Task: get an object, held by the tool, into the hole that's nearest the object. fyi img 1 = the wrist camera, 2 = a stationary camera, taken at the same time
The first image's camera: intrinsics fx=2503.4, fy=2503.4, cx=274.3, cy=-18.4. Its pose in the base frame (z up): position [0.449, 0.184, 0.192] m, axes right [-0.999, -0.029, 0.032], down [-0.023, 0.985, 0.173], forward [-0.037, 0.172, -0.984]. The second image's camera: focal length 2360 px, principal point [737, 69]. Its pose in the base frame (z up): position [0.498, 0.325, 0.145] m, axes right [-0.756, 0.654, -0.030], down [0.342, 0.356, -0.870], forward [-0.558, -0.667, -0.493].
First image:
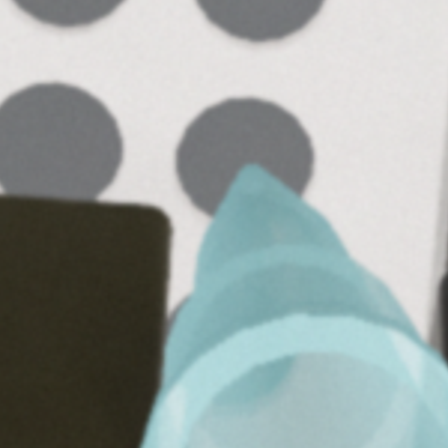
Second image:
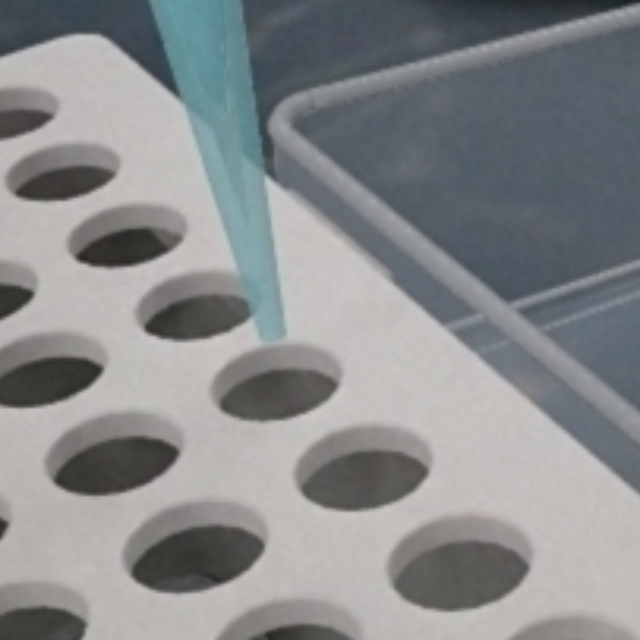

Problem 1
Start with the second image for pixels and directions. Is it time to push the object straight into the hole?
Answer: No. Swing the object's tail end 3.6° right and 7.1° towards the camera, pivoting on its leading end. Then guide it straight in.
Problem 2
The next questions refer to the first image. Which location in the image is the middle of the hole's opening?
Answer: [245, 167]
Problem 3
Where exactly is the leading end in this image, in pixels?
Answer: [252, 179]
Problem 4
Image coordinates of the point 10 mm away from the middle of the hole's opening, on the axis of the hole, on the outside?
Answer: [249, 215]
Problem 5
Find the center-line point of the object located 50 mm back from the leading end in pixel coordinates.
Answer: [288, 348]
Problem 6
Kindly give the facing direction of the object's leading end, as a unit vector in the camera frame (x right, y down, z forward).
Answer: [-0.03, -0.04, 1.00]
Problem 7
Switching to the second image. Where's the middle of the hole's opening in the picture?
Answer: [276, 380]
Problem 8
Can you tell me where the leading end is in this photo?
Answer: [273, 336]
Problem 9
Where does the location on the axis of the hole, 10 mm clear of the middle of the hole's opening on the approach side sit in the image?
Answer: [254, 243]
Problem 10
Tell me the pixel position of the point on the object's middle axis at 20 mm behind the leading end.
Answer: [202, 33]
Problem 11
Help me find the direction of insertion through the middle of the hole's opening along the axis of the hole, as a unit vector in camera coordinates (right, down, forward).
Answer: [0.03, 0.87, 0.49]
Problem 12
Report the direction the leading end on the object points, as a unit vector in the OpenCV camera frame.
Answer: [0.12, 0.91, 0.40]
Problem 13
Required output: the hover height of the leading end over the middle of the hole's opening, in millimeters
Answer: 3.1 mm
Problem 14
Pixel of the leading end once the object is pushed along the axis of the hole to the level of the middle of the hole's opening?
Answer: [280, 377]
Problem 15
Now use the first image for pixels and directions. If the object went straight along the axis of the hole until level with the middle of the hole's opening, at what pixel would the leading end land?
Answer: [251, 165]
